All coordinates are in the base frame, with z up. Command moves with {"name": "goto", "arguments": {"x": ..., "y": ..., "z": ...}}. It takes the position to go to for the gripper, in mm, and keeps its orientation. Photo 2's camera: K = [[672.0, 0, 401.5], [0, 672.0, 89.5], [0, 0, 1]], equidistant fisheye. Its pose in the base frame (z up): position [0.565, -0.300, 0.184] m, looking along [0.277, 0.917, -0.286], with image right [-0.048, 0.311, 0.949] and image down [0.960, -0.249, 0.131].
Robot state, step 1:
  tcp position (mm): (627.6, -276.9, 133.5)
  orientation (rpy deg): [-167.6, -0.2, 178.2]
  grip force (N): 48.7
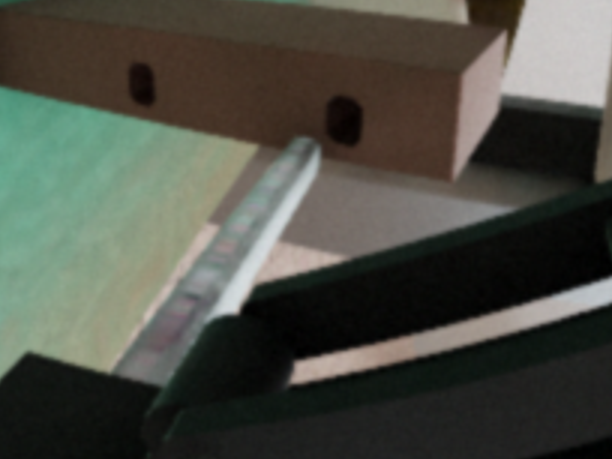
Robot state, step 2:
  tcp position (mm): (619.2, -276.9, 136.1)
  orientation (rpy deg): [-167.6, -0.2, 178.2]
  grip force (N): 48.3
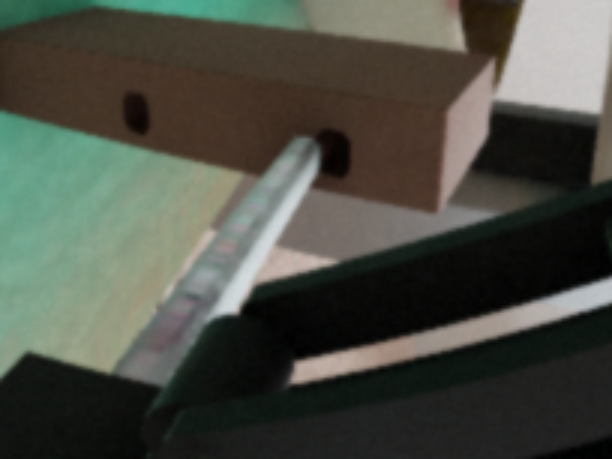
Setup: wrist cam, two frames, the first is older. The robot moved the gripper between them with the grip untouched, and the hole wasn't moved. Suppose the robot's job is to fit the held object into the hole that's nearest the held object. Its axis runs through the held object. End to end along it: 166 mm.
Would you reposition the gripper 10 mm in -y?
{"name": "goto", "arguments": {"x": 619.2, "y": -286.9, "z": 136.1}}
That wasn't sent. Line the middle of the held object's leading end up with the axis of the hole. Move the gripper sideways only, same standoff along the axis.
{"name": "goto", "arguments": {"x": 619.3, "y": -276.9, "z": 141.1}}
